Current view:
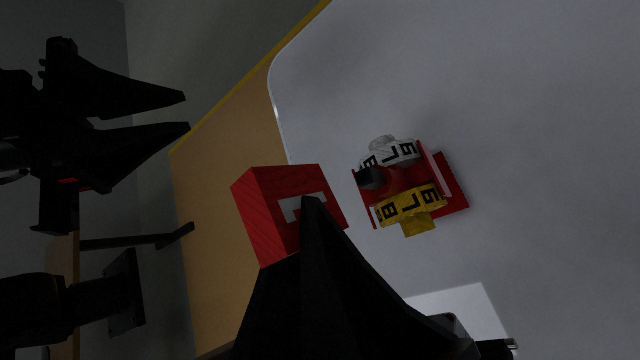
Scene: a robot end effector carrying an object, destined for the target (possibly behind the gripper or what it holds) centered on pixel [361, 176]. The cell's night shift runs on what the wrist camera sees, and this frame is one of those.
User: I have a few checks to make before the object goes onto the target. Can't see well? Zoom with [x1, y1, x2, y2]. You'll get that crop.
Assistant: [280, 130, 410, 260]
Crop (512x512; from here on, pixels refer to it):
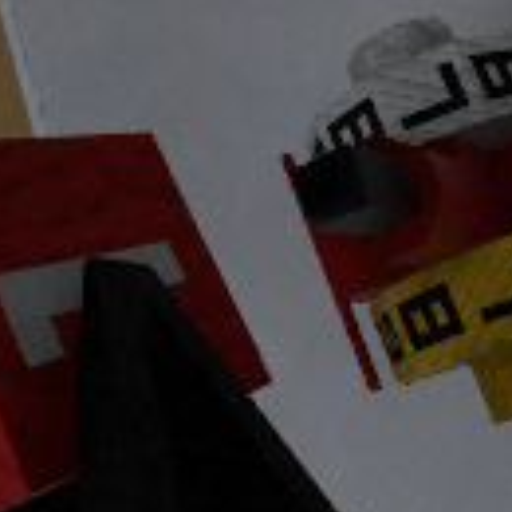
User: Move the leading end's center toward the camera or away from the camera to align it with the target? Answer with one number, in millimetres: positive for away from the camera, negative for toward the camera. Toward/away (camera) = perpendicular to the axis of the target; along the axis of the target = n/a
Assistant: -5
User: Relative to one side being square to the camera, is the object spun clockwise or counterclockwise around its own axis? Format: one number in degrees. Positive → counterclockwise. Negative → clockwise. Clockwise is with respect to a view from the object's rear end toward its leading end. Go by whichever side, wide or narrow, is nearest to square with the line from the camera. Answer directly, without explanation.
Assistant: 13.8
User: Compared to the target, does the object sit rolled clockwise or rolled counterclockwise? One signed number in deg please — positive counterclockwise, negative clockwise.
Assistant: 8.4
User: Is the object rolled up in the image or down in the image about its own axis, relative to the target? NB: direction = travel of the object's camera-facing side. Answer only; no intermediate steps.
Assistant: up
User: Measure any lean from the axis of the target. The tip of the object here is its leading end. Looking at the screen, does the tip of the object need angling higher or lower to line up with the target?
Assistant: Lower
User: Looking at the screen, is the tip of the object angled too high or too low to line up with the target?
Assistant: Too high
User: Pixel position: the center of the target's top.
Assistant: [319, 182]
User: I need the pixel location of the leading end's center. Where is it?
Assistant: [165, 280]
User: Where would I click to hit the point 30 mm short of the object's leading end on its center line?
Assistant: [21, 317]
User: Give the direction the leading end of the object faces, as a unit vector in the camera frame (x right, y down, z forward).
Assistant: [0.60, -0.08, 0.80]
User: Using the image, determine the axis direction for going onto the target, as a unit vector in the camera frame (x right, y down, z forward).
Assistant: [0.57, 0.08, 0.81]
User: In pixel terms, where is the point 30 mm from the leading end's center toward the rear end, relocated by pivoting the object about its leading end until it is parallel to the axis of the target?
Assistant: [26, 277]
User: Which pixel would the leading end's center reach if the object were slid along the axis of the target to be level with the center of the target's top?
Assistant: [280, 283]
